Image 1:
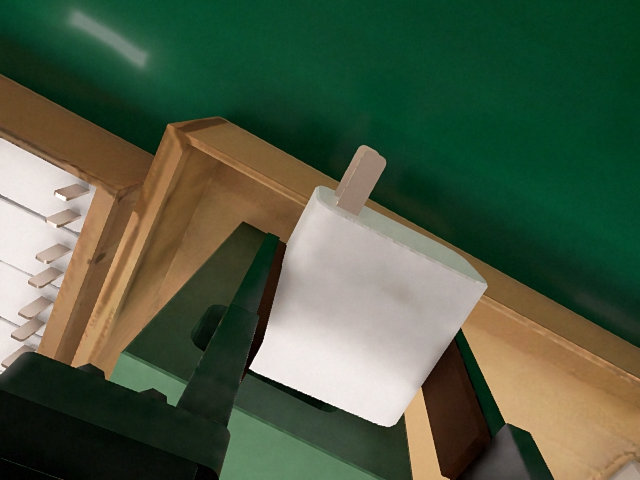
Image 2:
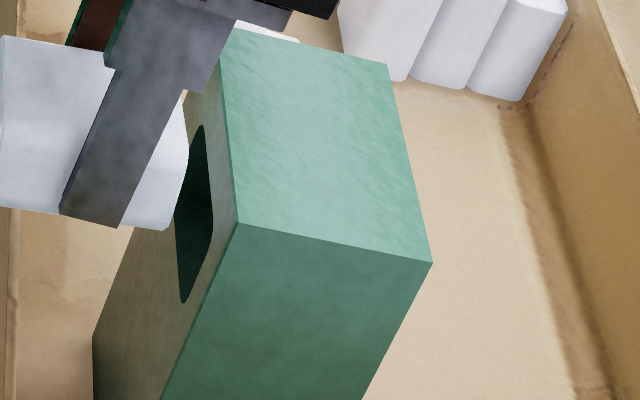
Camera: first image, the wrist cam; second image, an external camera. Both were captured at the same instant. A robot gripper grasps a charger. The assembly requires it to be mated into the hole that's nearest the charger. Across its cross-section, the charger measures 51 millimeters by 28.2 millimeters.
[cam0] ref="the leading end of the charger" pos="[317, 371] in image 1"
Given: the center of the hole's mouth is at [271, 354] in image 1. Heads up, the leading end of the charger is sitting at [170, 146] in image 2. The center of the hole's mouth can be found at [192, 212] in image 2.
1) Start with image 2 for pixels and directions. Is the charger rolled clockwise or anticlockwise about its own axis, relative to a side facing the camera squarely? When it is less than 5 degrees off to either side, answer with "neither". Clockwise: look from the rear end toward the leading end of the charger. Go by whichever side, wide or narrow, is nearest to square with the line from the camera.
Clockwise
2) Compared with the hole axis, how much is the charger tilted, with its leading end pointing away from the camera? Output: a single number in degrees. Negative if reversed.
-1
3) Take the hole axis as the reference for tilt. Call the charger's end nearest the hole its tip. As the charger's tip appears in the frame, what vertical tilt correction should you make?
Tip tilted down
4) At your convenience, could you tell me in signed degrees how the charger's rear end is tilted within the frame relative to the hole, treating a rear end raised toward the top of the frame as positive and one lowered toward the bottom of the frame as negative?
-3°
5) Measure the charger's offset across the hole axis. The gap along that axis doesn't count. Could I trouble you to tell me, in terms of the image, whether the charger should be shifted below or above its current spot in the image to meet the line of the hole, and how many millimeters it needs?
Below, 16.6 mm
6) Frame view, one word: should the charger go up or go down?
down
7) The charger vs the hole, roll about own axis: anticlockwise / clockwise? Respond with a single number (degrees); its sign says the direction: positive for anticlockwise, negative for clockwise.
+5
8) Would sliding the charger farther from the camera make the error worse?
Yes
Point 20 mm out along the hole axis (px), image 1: [299, 306]
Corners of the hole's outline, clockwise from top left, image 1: [214, 299], [343, 364], [339, 419], [183, 341]
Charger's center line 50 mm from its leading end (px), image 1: [400, 230]
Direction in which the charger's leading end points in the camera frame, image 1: [-0.46, 0.85, 0.26]
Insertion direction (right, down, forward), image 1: [-0.46, 0.83, 0.31]
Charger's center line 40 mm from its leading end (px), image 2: [28, 122]
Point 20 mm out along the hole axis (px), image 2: [122, 197]
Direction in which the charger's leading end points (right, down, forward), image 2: [0.95, 0.15, 0.28]
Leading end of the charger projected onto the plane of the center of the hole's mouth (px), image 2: [200, 153]
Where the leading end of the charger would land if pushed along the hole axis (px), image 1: [304, 392]
